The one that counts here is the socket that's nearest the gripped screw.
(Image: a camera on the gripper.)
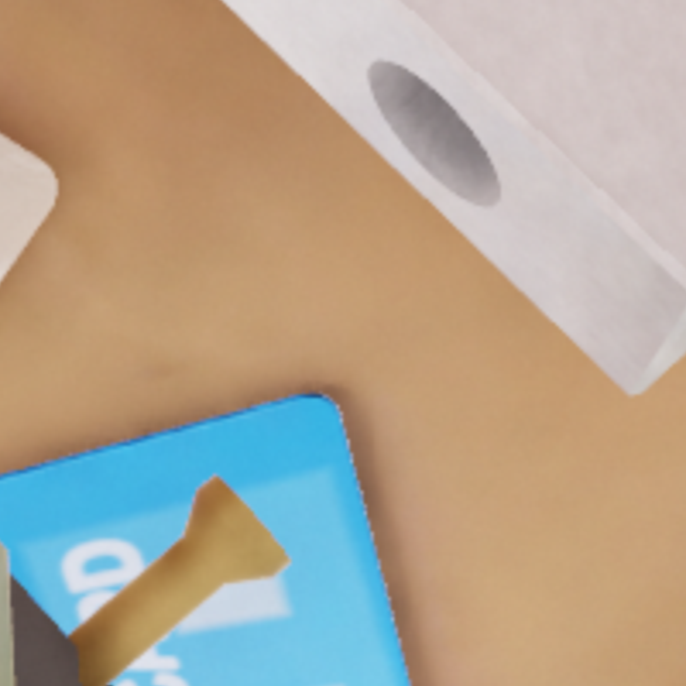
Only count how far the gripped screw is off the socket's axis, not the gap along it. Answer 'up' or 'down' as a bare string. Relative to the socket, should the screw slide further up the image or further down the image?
up
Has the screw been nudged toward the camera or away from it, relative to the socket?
Away from it
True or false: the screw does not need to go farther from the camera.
True
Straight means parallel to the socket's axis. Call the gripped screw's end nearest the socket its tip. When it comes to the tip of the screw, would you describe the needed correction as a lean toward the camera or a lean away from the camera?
Away
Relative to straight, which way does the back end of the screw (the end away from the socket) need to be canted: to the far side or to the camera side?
Camera side
